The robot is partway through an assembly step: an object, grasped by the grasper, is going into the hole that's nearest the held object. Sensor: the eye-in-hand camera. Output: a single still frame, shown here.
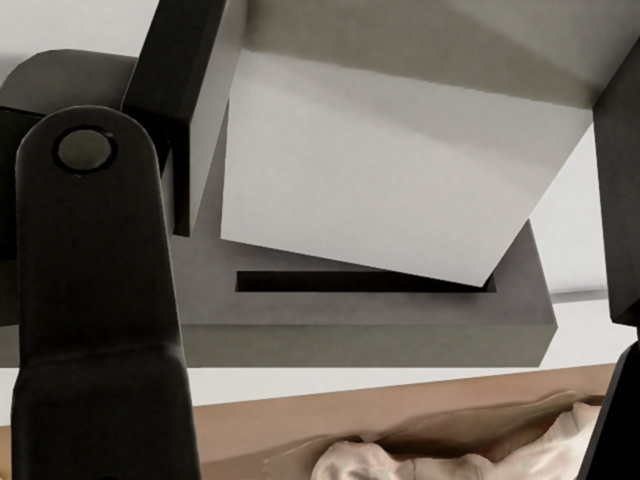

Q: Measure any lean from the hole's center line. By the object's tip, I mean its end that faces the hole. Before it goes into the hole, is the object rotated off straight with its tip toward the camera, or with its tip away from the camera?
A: It's rotated with its tip away from the camera.
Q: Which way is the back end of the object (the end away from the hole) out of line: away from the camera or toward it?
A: Toward it
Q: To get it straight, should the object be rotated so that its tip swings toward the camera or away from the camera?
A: Toward the camera
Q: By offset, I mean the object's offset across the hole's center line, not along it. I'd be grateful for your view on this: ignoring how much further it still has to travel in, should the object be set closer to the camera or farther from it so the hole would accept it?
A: closer
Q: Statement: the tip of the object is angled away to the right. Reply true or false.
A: false
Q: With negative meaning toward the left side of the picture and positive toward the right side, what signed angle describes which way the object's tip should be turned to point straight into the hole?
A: +8°
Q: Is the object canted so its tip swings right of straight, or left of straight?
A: Left
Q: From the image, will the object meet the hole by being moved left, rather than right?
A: No
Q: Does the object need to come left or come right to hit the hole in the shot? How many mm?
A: Right, 3.2 mm
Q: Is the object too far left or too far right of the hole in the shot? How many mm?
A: Left, 3.2 mm
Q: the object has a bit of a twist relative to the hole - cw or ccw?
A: cw
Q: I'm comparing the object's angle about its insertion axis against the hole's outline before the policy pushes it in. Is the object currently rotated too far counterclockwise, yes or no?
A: No.
